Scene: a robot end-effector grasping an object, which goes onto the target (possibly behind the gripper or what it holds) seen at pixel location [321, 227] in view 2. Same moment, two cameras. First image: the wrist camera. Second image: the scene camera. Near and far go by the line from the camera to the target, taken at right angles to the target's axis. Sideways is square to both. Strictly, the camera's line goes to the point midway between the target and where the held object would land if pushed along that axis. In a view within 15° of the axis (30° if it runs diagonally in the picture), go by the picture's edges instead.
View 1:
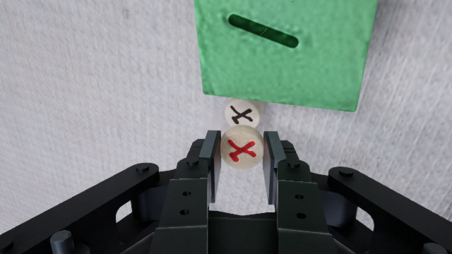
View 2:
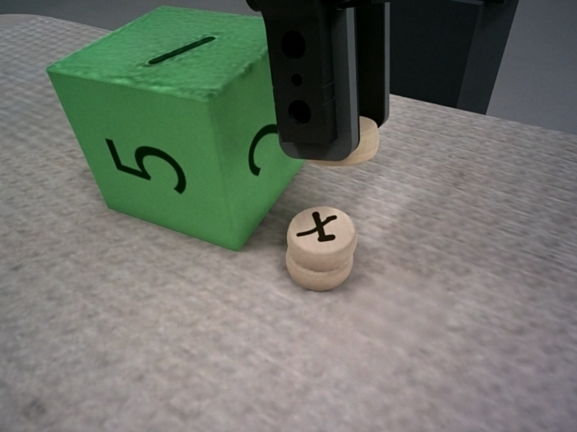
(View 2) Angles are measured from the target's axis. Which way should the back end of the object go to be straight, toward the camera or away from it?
Toward the camera, by 17°.
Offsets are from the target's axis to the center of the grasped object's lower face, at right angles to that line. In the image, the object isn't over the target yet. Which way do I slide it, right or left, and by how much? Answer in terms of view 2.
Left, 5.3 mm
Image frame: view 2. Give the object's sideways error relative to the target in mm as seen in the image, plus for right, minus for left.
+5.3 mm
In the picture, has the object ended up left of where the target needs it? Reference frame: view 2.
No
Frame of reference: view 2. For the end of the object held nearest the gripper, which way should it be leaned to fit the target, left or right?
right
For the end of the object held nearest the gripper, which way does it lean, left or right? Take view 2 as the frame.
left
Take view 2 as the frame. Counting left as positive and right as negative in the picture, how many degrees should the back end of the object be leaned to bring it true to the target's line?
-2°
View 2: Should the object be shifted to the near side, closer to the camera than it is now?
Yes
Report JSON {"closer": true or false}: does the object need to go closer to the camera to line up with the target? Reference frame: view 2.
{"closer": true}
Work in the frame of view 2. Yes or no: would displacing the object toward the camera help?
Yes
